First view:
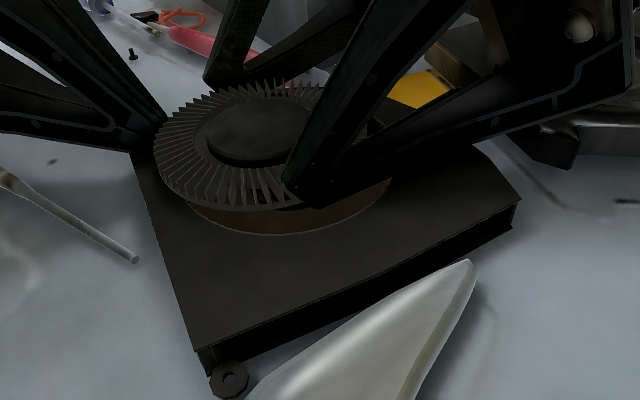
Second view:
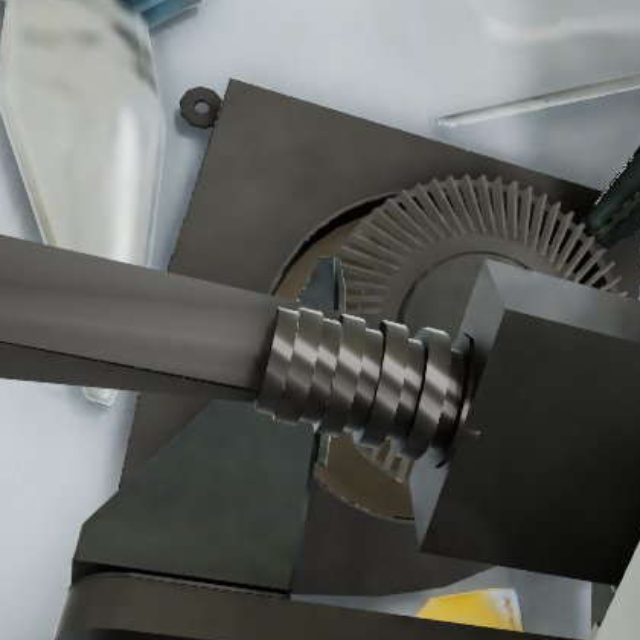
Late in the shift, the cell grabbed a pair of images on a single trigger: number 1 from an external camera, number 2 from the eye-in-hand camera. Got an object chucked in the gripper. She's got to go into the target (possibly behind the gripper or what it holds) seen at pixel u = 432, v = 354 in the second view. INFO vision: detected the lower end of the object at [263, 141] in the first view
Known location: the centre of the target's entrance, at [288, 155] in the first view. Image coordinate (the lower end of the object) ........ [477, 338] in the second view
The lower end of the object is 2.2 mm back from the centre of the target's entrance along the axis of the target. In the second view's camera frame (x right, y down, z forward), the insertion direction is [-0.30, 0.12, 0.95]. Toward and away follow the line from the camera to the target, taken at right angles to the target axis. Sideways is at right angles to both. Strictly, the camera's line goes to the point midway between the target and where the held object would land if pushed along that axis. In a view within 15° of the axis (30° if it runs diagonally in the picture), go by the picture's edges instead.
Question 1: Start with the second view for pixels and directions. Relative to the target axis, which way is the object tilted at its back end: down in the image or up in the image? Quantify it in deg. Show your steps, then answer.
Leading end at [477, 338]
10 mm back along its center line: [492, 332]
If it were straight, that would be at [491, 330]
The difference has a component of 1.6 px down in the image
At about 5.76 px/mm, that's 1.6 / 5.76 = 0.3 mm
Its back end leans asin(0.3 / 10) = 2° that way, so its leading end points up in the image
So: down, 2°

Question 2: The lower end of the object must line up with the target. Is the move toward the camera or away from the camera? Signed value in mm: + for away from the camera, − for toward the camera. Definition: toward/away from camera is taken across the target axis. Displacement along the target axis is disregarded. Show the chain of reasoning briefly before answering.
The second view: leading end at [477, 338], target at [432, 354]
The first view: leading end at [263, 141], target at [288, 155]
Let g be the gap along the axis, d the offset away from the second view's camera, and s the offset downward in the second view
s ≈ 1.6 mm
In the second view it looks 8.4 mm out along the axis: 0.24 g + 0.97 d - 0.02 s = 8.4
In the first view it looks 4.9 mm out along the axis: 0.8 g + 0.28 d + 0.53 s = 4.9
Solving: g = 2.2 mm, d = 8.1 mm
So: -8.1
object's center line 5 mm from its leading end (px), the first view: [260, 126]
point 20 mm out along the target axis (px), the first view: [279, 91]
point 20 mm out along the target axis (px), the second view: [457, 339]
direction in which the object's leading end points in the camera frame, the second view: [-0.31, 0.09, 0.95]
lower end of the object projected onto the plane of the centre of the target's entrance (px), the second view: [474, 340]
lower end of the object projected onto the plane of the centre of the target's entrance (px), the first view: [264, 147]
